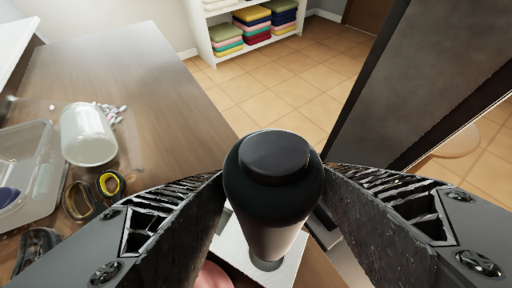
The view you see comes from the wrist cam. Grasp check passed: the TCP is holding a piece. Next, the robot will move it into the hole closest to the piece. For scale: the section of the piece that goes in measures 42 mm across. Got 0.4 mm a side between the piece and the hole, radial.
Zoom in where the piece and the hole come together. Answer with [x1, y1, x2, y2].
[170, 98, 360, 288]
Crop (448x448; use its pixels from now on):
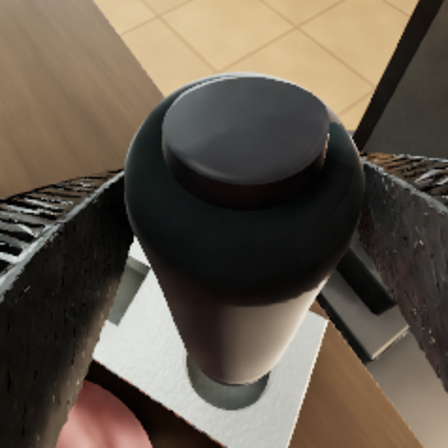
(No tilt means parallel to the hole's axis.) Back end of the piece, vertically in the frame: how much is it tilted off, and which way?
6.6°, up
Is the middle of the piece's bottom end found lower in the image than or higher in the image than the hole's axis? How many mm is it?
4 mm higher
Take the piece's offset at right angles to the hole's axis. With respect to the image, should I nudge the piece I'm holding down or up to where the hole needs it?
down
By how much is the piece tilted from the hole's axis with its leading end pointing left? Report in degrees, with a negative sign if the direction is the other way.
-0.5
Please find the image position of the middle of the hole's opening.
[229, 351]
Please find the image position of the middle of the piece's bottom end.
[233, 333]
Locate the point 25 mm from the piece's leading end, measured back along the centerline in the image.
[234, 313]
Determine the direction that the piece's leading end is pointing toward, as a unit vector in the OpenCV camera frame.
[0.04, 0.69, 0.73]
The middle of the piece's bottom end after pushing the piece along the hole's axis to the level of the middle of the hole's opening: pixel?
[231, 342]
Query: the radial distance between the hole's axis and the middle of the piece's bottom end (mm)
4
